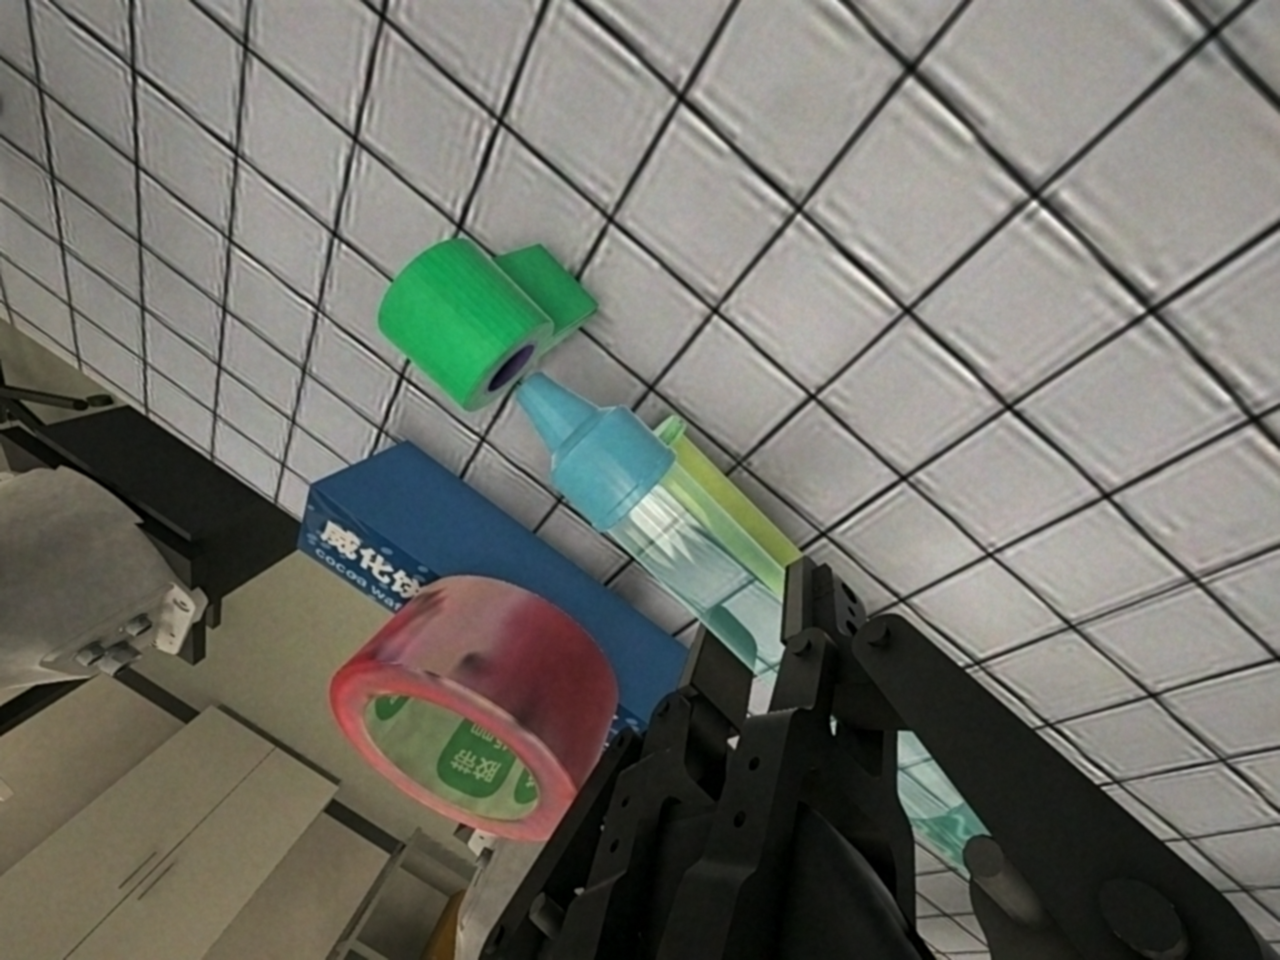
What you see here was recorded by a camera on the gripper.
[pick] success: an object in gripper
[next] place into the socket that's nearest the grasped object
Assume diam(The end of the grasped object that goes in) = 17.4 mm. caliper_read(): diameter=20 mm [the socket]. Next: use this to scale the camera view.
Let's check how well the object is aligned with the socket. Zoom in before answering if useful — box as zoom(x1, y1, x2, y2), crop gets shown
zoom(450, 270, 650, 470)
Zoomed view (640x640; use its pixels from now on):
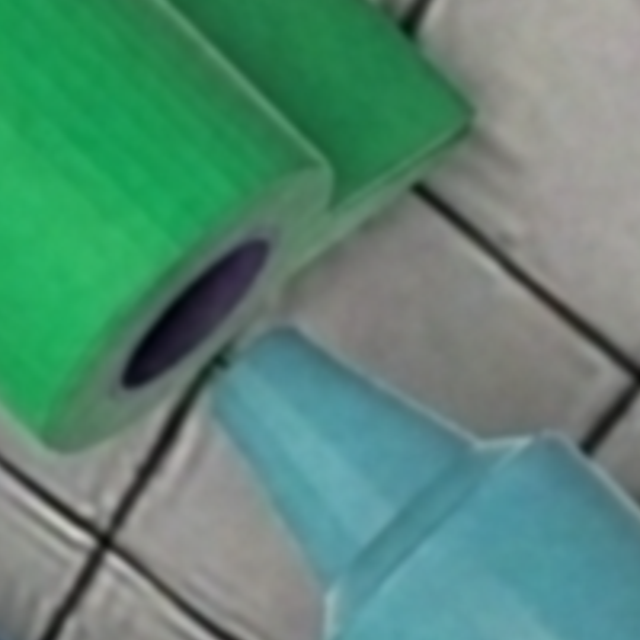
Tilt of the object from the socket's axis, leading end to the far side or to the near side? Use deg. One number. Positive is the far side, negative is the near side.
3
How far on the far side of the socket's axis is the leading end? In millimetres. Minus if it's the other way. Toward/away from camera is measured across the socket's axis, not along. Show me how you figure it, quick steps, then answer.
Leading end at [247, 364], socket at [196, 315]
Gap along the axis ≈ 7.4 mm
Pushed straight in, it lands at [188, 308]
Its miss has a component of 10.3 px to the near side
Scale that way ≈ 2.54 px/mm
Offset = 10.3 / 2.54 = 4.1 mm
=> -4.1
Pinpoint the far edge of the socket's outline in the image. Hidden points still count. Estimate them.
[213, 330]
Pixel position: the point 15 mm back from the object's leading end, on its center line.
[361, 476]
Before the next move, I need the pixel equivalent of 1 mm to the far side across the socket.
2.5
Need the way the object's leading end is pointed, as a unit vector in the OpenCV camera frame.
[-0.71, -0.70, -0.09]
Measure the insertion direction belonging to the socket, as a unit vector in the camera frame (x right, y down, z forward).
[-0.71, -0.69, -0.15]
